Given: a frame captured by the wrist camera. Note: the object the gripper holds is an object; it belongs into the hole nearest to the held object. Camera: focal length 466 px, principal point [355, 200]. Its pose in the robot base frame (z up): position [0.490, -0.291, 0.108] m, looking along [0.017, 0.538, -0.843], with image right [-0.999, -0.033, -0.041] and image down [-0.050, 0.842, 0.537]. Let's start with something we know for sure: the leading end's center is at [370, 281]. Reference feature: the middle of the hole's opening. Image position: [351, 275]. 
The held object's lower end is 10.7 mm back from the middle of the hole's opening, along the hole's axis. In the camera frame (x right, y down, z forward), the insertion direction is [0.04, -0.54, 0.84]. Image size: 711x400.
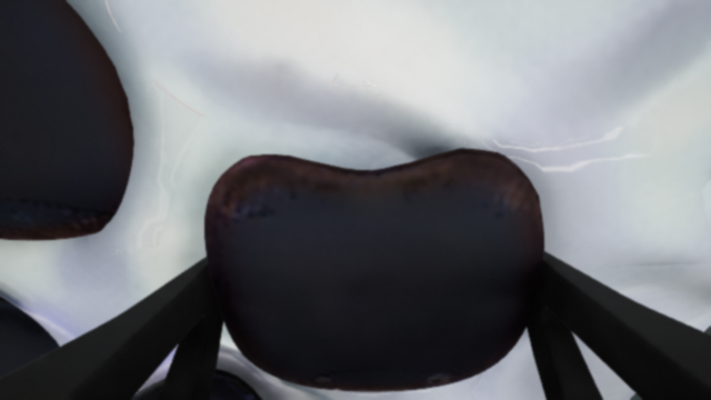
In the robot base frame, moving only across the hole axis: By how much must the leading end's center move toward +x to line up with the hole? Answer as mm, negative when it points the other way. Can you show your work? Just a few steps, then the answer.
Move to the right ≈ -5.1 mm, along [-1.00, 0.00, 0.00]
Move away from the viewer ≈ 8.2 mm, along [0.00, 1.00, 0.00]
x: -5.1 × -1.0 + 8.2 × 0.0 = 5.1 mm
=> 5.1
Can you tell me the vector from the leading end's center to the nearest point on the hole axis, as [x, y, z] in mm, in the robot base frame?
[5.1, 8.2, 0.0]
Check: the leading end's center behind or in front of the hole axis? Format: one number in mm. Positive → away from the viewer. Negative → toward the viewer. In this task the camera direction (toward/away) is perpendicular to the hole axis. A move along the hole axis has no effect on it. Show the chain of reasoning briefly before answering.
Leading end at [370, 281], hole at [351, 275]
Gap along the axis ≈ 10.7 mm
Pushed straight in, it lands at [371, 253]
Its miss has a component of 23.5 px toward the viewer
Scale that way ≈ 2.88 px/mm
Offset = 23.5 / 2.88 = 8.2 mm
=> -8.2
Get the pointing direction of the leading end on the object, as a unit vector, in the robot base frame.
[0.01, -0.02, -1.00]
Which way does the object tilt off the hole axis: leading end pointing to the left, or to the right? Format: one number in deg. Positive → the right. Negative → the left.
-1
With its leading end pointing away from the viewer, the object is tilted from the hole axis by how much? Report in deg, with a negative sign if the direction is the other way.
-1
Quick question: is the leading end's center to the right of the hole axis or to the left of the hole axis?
right
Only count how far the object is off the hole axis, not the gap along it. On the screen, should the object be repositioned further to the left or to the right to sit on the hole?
It should be repositioned further to the left.
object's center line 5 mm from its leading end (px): [370, 296]
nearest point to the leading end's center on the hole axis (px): [349, 304]
